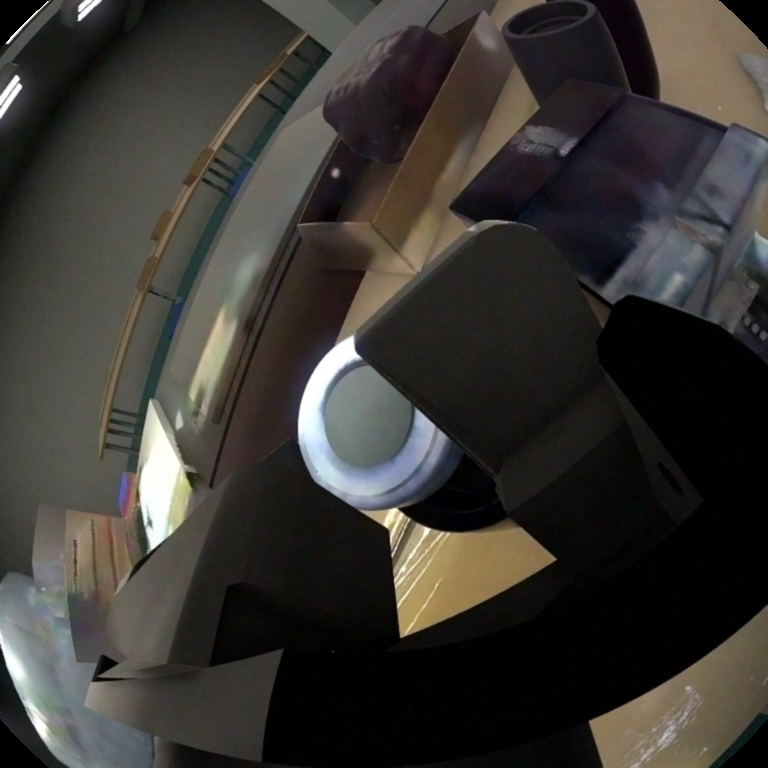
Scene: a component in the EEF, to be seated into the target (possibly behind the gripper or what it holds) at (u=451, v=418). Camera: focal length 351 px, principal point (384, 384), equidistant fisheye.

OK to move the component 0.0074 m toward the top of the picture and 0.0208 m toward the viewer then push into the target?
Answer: No. Swing the component's tail end 10° away from the viewer, pivoting on its leading end. Then make that move, and push it straight in.
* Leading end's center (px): (387, 421)
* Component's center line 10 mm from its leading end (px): (371, 417)
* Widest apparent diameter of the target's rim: 187 px
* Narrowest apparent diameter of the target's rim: 160 px
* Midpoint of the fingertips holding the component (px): (360, 399)
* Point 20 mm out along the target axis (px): (416, 405)
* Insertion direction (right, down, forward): [0.64, 0.25, 0.73]
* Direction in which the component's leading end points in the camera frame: [0.51, 0.23, 0.83]
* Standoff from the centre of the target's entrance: 0.0059 m
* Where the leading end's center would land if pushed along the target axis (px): (397, 424)
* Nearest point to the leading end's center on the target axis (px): (442, 414)
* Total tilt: 10°
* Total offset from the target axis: 0.0221 m
